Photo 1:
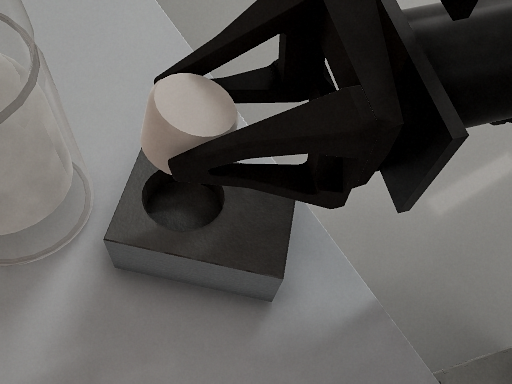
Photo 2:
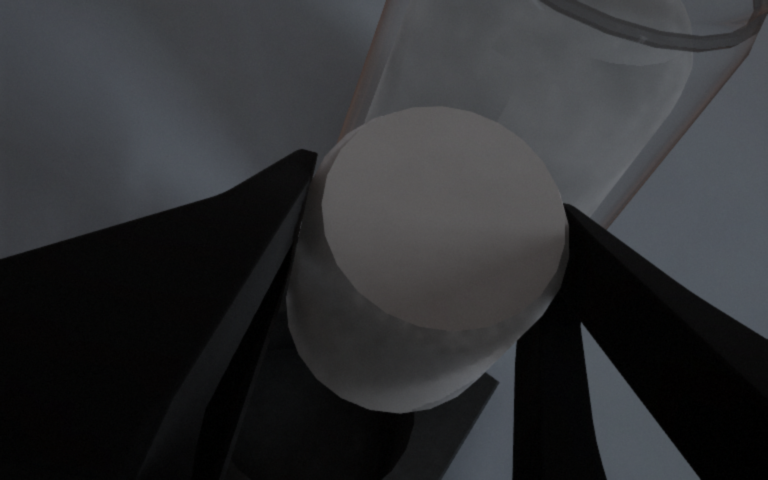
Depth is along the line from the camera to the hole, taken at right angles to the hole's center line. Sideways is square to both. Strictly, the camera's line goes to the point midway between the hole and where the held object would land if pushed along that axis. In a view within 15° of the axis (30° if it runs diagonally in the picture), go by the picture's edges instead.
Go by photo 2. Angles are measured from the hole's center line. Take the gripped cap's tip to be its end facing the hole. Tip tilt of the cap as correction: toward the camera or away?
As correction, the tip should be tilted 14° toward the camera.

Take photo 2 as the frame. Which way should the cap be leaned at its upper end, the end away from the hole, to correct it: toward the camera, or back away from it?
Back away from it

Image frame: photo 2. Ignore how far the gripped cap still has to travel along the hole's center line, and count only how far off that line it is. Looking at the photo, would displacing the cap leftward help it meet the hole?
Yes

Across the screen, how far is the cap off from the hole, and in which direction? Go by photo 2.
4.5 mm to the right
